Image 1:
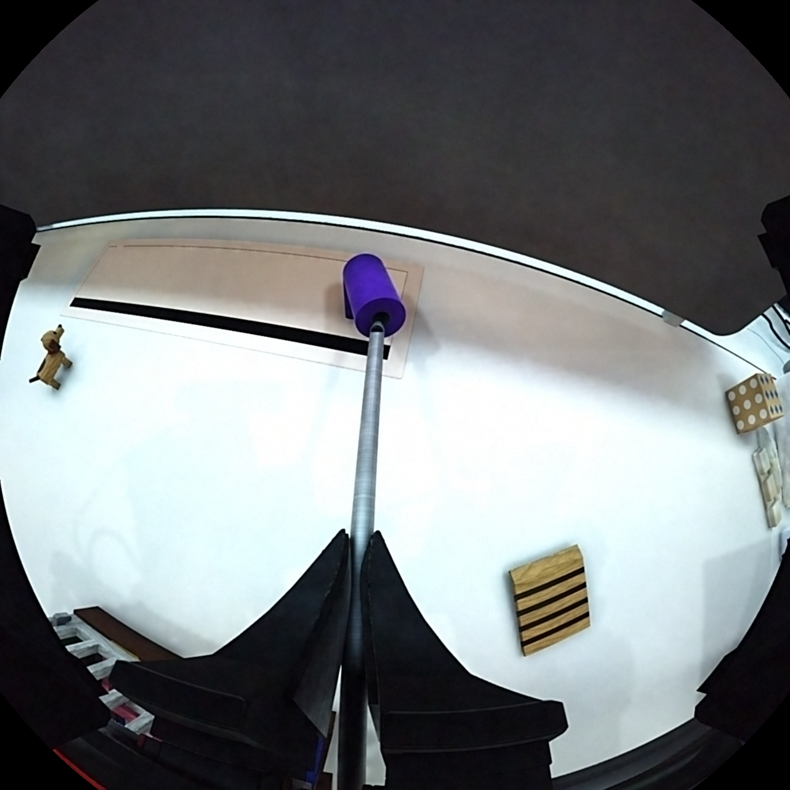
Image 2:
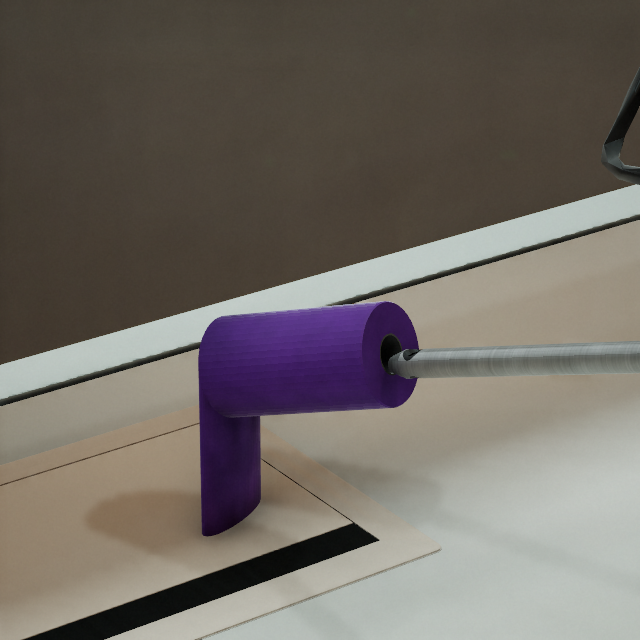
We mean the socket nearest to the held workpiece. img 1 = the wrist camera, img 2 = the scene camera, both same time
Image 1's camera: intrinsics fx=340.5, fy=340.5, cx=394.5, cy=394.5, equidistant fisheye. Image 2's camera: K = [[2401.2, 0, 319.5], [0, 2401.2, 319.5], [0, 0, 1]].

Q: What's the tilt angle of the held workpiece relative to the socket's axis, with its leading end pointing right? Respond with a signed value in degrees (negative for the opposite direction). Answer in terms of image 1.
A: 13
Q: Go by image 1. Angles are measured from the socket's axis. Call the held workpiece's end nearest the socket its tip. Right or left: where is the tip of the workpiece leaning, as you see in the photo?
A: right
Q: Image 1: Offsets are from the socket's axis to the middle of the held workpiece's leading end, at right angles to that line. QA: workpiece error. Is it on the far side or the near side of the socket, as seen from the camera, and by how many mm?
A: Far side, 1.7 mm
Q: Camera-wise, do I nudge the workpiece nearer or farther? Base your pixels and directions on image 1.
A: nearer
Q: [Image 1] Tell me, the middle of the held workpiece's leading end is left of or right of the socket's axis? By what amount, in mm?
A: 2.5 mm left
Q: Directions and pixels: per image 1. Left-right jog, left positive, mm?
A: -2.5 mm
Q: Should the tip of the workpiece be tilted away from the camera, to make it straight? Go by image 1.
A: No
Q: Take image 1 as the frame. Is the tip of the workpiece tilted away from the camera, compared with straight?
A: Yes
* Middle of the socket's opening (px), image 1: (381, 319)
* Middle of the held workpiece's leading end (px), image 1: (378, 324)
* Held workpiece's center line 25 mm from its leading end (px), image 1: (375, 351)
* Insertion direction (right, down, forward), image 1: [-0.24, -0.74, 0.62]
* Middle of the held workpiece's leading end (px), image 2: (393, 364)
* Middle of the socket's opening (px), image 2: (391, 354)
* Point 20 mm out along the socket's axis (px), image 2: (453, 349)
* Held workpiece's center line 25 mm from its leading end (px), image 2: (456, 362)
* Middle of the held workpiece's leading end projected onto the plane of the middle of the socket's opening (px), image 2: (389, 364)
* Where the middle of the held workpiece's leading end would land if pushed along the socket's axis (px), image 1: (377, 322)
